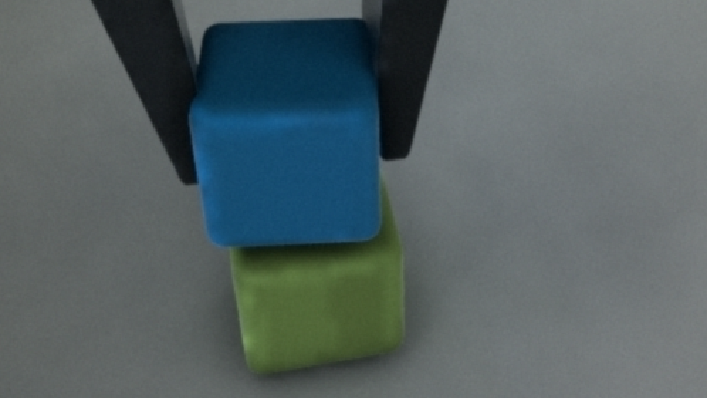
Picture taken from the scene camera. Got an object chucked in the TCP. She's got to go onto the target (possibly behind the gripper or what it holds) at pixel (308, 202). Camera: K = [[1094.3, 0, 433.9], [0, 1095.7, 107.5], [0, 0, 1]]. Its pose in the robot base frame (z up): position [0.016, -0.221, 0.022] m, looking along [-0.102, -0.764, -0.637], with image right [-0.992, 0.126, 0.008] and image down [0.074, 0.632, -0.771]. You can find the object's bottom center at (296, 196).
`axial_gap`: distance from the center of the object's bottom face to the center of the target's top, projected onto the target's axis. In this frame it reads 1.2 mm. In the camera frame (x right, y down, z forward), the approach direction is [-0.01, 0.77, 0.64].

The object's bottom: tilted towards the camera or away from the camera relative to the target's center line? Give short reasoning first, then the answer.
If it were straight, the object would be seen about 46° from end-on
It's seen about 50° from end-on
Its rear end leans 50 - 46 = 4° away from the camera, so its bottom points towards the camera
Answer: towards
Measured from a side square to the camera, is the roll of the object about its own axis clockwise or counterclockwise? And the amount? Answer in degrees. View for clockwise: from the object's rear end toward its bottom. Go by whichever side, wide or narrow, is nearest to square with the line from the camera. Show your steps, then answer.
Across its bottom, its midline runs from (216, 200) to (376, 192)
Square to the camera, that would run from (215, 203) to (376, 188)
So it's rolled about 4° clockwise
Answer: clockwise, 4°
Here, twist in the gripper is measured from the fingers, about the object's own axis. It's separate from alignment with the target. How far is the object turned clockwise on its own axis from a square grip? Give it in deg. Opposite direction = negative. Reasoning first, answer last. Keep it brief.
Across its bottom, its midline runs from (216, 200) to (376, 192)
Square in the fingers, that would run from (215, 206) to (375, 185)
So it's rolled about 7° clockwise
Answer: 7
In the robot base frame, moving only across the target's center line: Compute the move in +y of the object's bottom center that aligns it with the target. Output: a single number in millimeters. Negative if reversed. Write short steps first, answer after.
Move right ≈ 1.8 mm, along [-1.00, -0.03, 0.00]
Move away from the camera ≈ -0.6 mm, along [0.03, -1.00, 0.00]
y: 1.8 × -0.03 + -0.6 × -1.0 = 0.5 mm
Answer: 0.5
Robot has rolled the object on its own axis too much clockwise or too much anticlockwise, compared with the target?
clockwise
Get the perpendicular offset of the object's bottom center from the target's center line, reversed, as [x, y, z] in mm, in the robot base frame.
[-1.8, 0.5, 0.0]
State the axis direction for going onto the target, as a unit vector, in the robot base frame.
[0.00, 0.00, -1.00]
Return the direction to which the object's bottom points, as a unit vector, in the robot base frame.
[0.01, 0.06, -1.00]
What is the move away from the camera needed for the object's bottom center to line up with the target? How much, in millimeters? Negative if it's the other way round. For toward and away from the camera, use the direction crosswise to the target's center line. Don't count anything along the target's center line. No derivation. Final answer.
-0.6
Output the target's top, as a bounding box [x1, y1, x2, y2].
[223, 142, 401, 272]
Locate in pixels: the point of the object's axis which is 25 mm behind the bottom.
(285, 67)
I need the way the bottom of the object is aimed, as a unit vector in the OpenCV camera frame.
[-0.01, 0.81, 0.59]
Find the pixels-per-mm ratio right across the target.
6.2
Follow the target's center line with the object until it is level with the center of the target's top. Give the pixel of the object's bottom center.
(297, 201)
